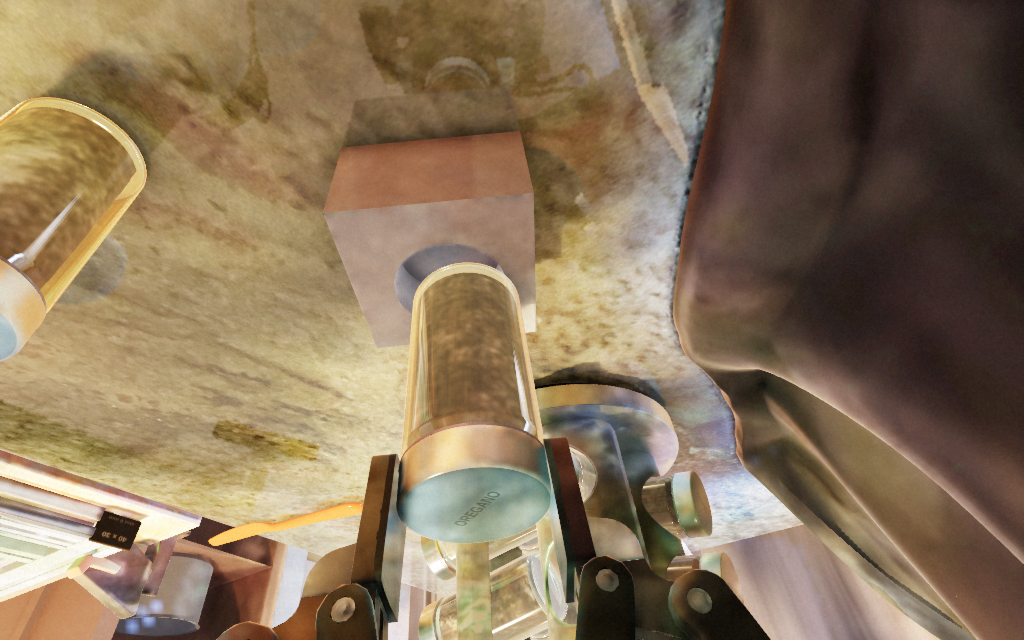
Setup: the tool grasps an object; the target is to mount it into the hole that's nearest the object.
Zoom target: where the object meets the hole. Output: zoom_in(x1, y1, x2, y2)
zoom_in(250, 80, 730, 560)
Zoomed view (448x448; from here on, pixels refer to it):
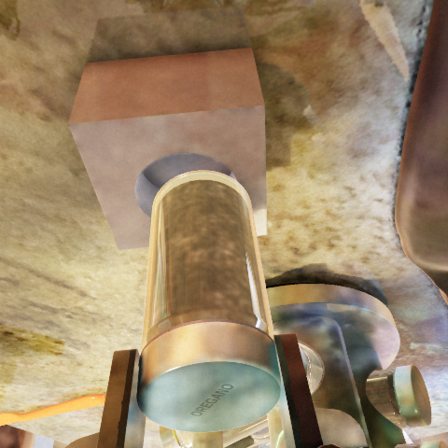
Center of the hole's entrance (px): [187, 193]
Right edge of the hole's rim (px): [239, 192]
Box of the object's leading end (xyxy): [154, 168, 249, 241]
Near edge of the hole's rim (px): [185, 152]
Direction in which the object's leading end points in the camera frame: [-0.10, -0.66, 0.75]
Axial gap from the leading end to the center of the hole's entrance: 4.2 mm
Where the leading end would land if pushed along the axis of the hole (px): [202, 201]
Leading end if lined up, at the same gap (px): [187, 200]
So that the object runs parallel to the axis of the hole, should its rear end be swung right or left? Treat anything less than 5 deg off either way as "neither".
neither
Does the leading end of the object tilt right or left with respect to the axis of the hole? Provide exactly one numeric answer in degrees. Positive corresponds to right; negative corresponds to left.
0
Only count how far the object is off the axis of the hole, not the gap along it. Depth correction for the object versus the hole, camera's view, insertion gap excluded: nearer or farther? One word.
nearer
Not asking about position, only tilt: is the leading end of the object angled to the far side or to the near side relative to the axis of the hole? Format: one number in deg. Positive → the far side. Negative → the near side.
6
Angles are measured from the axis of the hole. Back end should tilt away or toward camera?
away
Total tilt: 6 deg
